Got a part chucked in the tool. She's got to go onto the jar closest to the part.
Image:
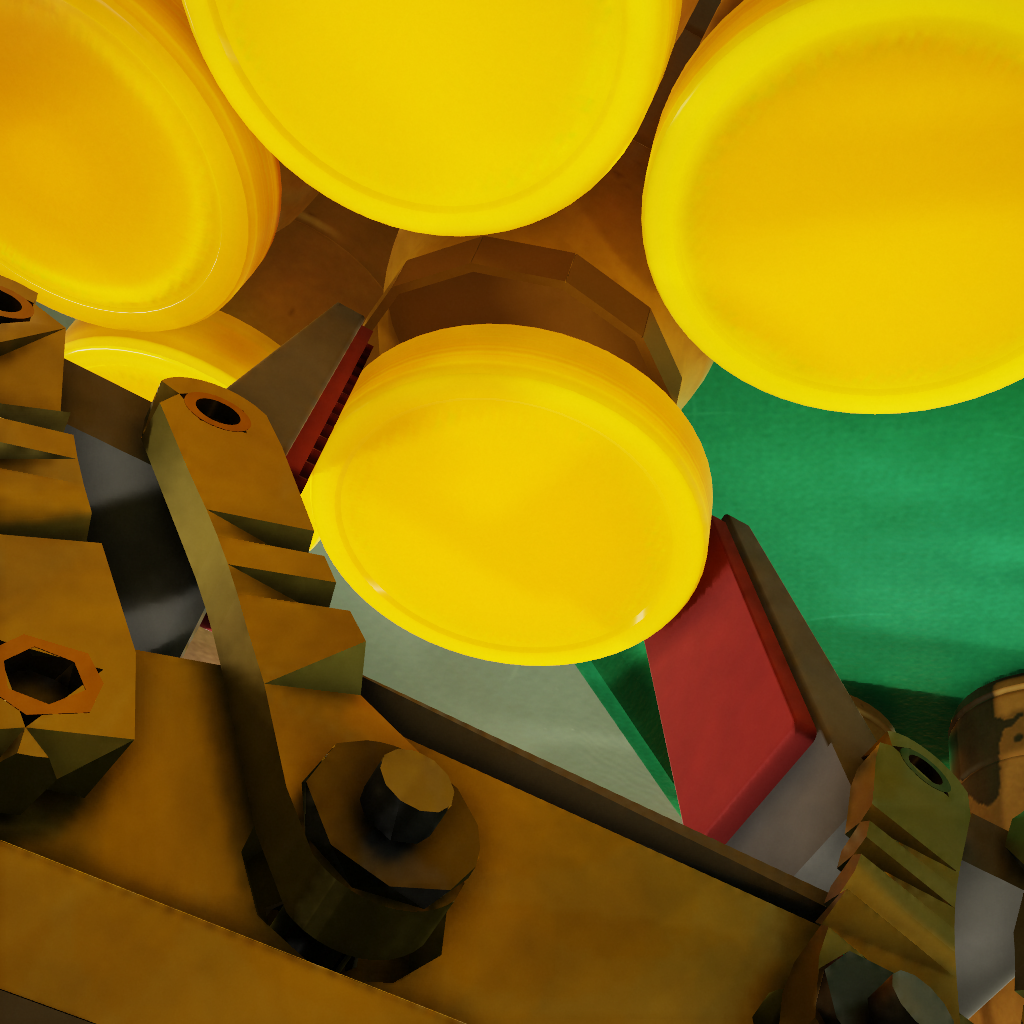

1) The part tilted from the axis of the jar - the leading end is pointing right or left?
left
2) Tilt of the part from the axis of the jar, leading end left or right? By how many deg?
2.9° left
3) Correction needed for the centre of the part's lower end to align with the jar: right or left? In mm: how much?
5.5 mm left
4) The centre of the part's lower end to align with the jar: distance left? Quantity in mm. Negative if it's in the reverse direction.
5.5
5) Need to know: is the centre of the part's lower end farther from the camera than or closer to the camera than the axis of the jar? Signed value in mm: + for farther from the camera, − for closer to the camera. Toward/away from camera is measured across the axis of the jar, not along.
2.8
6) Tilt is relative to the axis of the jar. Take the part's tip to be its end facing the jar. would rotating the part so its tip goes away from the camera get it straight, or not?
no
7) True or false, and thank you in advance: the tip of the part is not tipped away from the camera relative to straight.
False
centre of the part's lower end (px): (514, 492)
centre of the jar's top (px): (508, 406)
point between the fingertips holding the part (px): (516, 473)
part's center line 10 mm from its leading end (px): (502, 537)
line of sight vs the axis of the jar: 44.6°
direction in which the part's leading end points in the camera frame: [0.17, -0.67, 0.73]
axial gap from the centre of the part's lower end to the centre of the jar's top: 14.0 mm
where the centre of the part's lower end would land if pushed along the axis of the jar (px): (536, 430)
